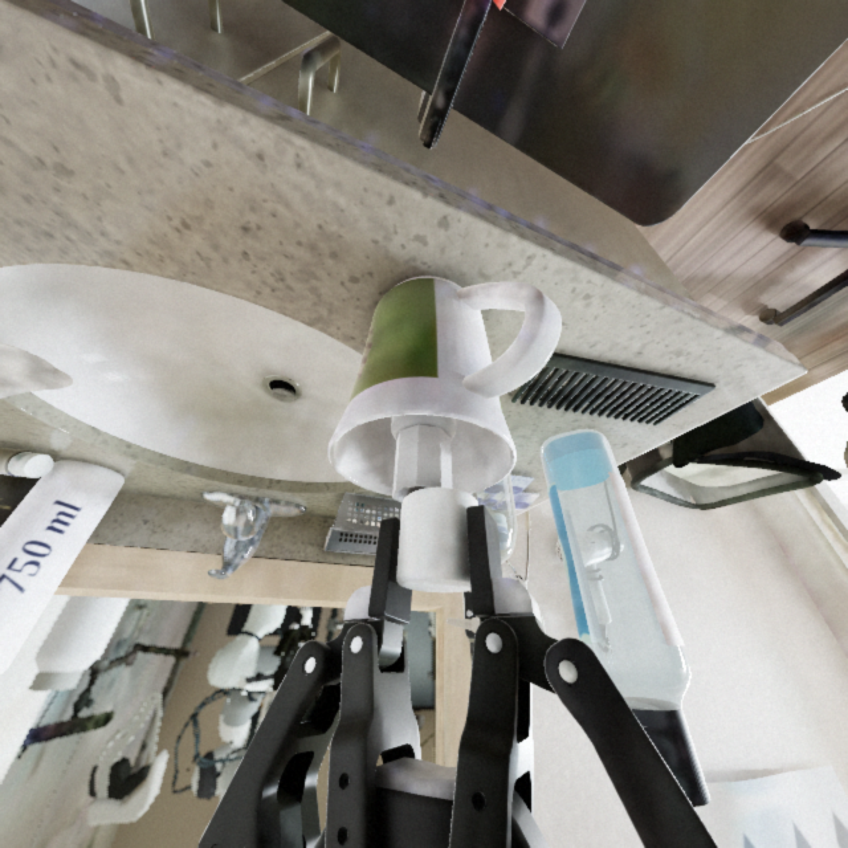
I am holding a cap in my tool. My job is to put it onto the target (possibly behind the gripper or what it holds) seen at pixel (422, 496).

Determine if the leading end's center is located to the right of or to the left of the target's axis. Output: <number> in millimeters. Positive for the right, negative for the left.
8.4
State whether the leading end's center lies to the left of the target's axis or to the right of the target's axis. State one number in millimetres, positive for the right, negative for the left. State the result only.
8.4
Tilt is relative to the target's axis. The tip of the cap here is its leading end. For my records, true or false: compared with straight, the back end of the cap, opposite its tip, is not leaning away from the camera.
True
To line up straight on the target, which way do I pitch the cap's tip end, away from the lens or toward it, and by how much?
Toward the lens, 3°
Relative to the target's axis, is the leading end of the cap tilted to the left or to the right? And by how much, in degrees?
right, 1°
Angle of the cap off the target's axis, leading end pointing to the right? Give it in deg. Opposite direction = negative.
1
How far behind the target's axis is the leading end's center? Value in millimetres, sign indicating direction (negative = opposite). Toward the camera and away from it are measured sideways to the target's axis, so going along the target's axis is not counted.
-4.5
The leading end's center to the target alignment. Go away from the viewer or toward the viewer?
away
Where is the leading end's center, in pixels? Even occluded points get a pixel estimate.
[440, 502]
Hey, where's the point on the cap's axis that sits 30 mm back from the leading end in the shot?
[439, 574]
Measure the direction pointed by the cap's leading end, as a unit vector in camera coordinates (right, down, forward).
[0.04, -0.80, 0.60]
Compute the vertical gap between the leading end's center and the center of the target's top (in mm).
4.2 mm
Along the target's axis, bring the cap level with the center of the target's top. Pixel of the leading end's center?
[439, 493]
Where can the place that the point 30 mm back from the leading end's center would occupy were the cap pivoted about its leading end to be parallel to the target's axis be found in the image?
[440, 575]
